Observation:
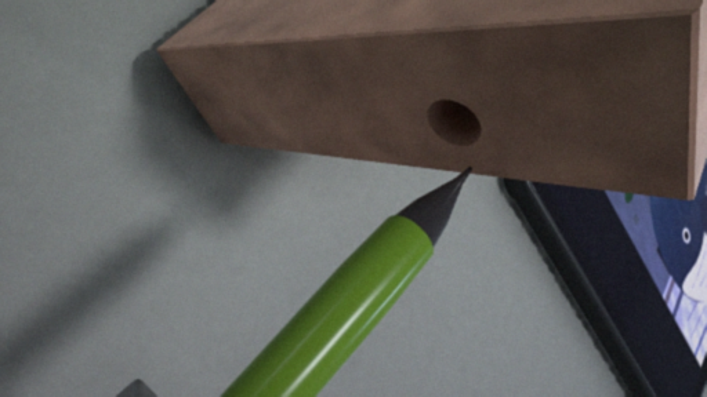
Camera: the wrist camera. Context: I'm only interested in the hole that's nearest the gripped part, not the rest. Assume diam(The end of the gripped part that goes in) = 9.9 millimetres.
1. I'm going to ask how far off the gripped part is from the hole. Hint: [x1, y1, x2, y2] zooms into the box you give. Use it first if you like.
[340, 10, 680, 350]
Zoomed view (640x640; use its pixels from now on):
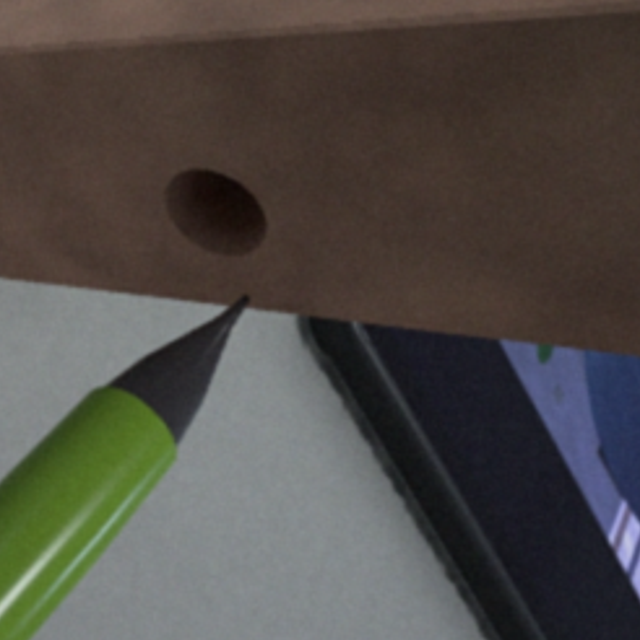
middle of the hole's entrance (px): (214, 213)
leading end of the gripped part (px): (246, 298)
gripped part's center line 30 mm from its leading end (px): (51, 517)
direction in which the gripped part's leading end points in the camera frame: [0.63, -0.62, 0.48]
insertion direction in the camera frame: [0.52, -0.70, 0.48]
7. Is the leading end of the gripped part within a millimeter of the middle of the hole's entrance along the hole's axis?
no
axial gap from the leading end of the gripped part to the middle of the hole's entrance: 4.4 mm
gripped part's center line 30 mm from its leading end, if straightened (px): (89, 550)
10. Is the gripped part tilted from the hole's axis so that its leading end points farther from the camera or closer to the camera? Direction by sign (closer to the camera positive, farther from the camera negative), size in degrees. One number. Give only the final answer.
-1
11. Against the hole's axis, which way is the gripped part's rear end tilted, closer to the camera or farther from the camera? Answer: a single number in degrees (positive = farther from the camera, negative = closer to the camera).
-1
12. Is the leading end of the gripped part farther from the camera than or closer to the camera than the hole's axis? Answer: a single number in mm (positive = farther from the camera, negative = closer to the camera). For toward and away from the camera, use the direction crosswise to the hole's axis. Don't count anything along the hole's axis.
+2.8
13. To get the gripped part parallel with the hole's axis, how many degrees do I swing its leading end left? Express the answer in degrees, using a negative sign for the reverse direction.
+8
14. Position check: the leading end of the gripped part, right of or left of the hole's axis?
right
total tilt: 8°
